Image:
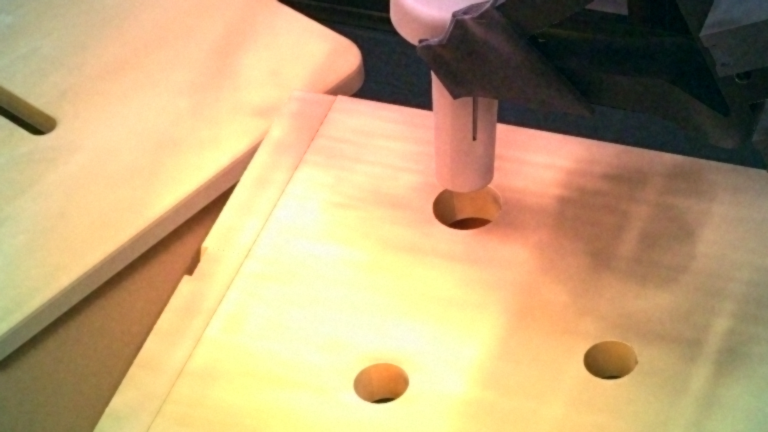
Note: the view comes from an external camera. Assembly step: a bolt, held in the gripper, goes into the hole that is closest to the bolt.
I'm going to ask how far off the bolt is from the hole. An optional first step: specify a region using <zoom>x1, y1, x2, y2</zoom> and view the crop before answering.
<zoom>380, 90, 580, 290</zoom>
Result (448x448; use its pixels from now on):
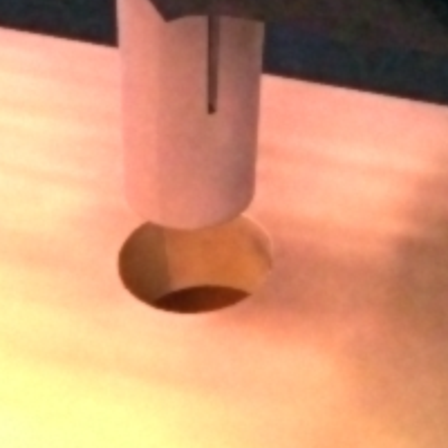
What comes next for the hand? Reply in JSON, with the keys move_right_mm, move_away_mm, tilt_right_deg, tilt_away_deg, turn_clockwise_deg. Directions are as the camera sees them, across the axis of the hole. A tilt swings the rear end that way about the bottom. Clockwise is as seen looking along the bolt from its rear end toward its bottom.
{"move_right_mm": -0.1, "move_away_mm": 0.7, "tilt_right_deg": -5, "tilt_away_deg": -4, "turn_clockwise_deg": 0}
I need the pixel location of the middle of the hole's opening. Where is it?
(195, 259)
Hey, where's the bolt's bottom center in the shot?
(188, 191)
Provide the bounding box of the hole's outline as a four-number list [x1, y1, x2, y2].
[117, 205, 273, 312]
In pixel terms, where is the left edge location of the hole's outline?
(117, 267)
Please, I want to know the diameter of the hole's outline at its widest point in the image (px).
156
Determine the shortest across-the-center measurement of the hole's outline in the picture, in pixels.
106
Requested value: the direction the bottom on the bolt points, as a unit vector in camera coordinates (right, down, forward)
[0.01, 0.78, 0.63]
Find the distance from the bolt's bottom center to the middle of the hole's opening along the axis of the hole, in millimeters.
10.3
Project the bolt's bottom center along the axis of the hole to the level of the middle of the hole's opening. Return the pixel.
(196, 263)
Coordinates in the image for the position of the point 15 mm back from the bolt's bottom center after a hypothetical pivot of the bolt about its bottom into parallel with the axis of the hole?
(177, 83)
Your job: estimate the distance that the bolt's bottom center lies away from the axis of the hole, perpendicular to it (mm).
0.7
